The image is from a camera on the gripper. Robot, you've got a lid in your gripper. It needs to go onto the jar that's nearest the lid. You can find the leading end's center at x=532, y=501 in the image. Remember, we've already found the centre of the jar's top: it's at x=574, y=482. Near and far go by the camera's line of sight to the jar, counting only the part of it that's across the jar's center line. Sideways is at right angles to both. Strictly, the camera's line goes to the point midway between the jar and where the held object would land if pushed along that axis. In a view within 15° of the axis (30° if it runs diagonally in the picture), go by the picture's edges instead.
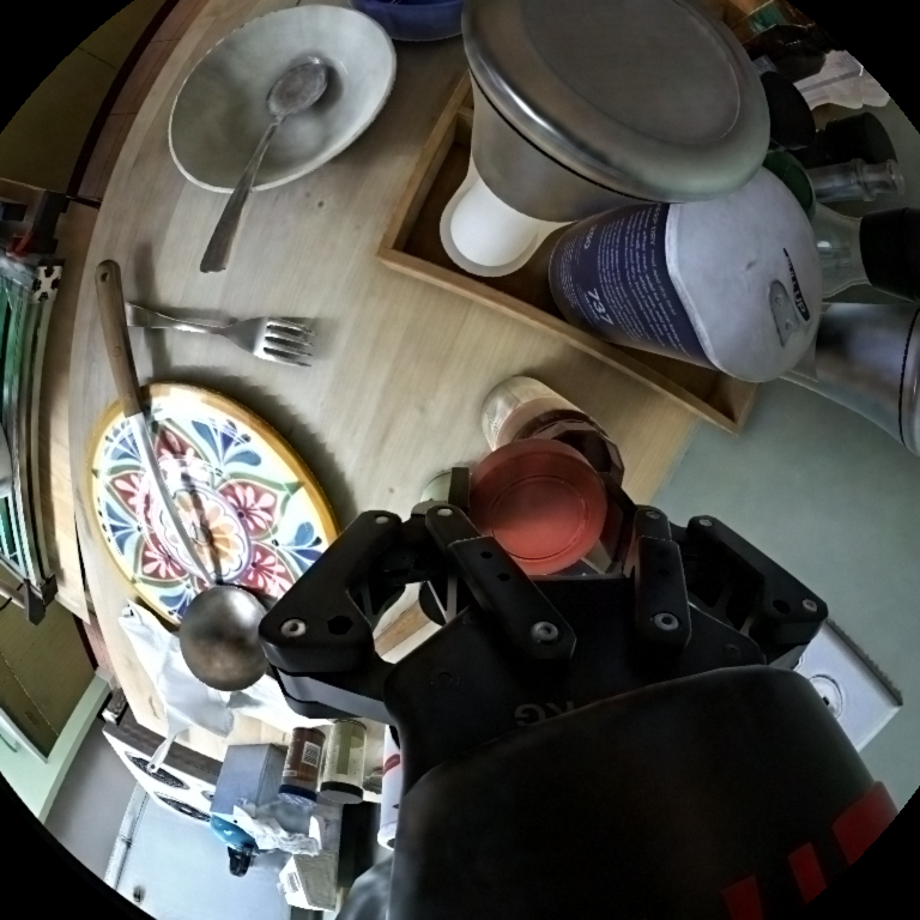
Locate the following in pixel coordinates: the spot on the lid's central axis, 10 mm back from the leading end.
x=536, y=514
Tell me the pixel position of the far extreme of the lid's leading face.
x=562, y=546
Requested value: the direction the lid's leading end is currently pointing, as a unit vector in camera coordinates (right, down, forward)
[0.00, -0.40, 0.91]
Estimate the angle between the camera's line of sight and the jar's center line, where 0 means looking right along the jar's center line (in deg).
33 degrees
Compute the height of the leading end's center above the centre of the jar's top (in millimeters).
9.1 mm
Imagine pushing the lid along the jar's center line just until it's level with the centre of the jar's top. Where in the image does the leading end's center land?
x=527, y=491
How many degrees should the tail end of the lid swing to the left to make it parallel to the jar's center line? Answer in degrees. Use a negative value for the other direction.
-4
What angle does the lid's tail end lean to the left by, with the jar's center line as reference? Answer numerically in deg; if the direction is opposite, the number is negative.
+4
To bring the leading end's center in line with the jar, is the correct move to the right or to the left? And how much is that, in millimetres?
Right, 19.1 mm
